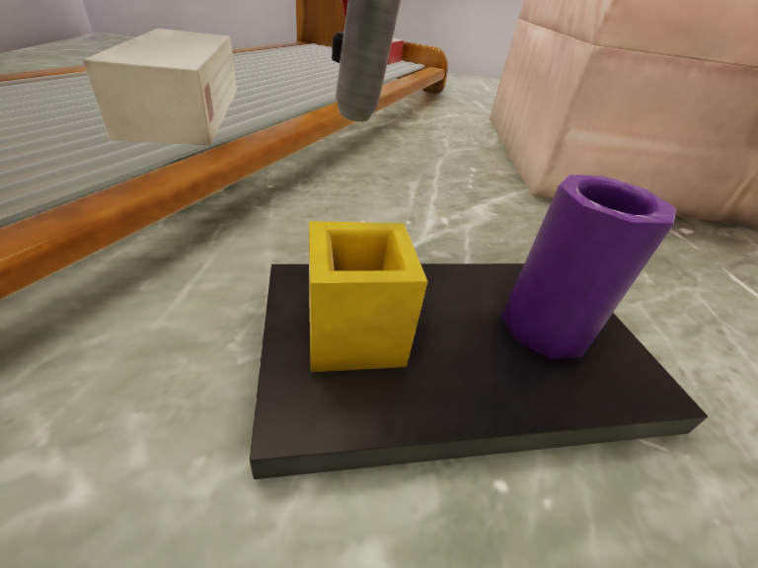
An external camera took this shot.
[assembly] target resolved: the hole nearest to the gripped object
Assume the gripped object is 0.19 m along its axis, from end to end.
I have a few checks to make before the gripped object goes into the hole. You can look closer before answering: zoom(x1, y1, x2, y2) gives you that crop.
zoom(80, 0, 530, 450)
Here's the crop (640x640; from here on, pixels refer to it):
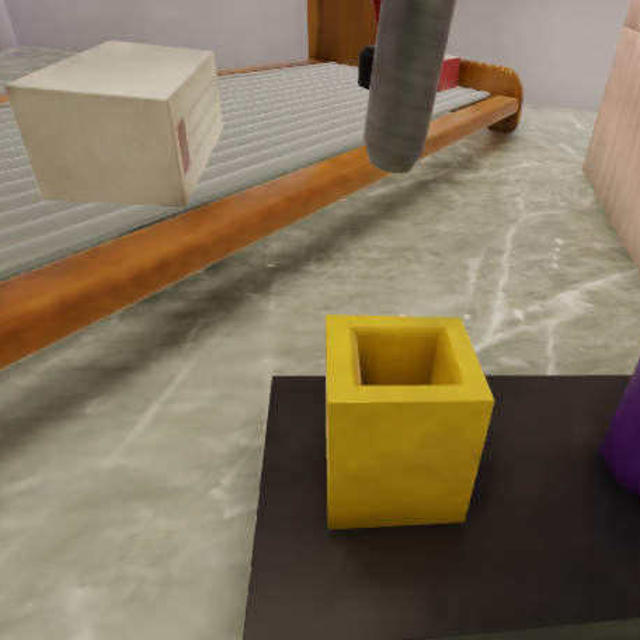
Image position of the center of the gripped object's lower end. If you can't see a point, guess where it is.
[390, 165]
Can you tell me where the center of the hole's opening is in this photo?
[403, 353]
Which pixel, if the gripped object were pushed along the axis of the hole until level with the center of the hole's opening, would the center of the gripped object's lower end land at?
[377, 355]
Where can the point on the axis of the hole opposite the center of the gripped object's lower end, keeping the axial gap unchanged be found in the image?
[422, 166]
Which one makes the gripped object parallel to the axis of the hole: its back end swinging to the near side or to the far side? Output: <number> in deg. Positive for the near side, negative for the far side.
-6
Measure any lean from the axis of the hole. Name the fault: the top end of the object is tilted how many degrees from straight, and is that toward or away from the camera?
6 degrees toward the camera
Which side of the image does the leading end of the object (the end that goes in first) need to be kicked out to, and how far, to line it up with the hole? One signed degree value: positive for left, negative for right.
-6°
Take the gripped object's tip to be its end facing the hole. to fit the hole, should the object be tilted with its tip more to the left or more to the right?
right
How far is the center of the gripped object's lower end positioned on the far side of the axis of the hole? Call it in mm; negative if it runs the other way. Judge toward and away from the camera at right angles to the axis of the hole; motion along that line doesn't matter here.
-1.4
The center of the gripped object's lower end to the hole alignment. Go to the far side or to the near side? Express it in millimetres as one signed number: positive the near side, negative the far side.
-1.4
